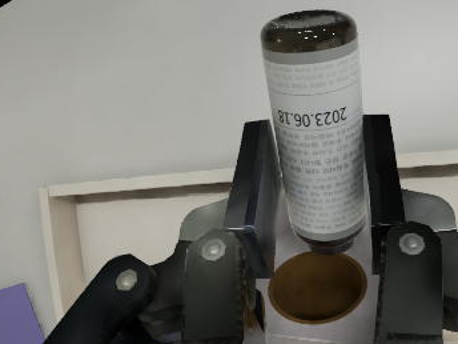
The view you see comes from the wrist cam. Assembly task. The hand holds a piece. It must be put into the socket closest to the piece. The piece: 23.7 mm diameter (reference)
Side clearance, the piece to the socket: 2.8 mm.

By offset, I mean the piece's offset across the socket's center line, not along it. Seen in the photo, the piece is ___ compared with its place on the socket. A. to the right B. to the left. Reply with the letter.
A
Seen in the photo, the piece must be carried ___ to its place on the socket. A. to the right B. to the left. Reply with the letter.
B
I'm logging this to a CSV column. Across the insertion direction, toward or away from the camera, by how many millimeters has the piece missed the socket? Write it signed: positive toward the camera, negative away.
-8.2
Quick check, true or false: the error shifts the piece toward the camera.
False
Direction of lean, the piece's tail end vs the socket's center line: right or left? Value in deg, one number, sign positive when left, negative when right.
-1
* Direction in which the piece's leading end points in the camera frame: [0.11, 0.82, 0.57]
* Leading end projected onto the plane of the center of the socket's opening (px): (333, 263)
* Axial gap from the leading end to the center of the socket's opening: 12.1 mm
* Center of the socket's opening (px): (317, 284)
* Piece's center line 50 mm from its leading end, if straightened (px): (311, 91)
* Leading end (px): (330, 237)
